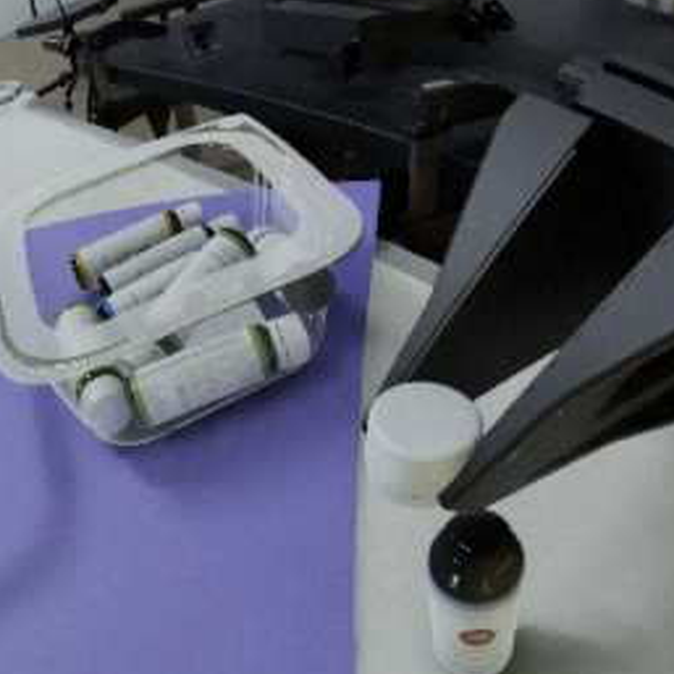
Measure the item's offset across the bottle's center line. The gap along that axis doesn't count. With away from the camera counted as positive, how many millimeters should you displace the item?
-1.6 mm
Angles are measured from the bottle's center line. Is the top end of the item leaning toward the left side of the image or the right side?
Right side
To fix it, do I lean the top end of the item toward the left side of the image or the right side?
Left side
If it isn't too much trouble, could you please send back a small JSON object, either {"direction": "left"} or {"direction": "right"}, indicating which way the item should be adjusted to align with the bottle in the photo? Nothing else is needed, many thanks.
{"direction": "right"}
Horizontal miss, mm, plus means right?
-12.0 mm
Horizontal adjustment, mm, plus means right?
12.0 mm
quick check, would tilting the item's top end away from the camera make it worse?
yes
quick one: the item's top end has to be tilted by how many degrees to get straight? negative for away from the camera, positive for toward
+7°
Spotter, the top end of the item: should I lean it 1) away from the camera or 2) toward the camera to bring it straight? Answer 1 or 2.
2
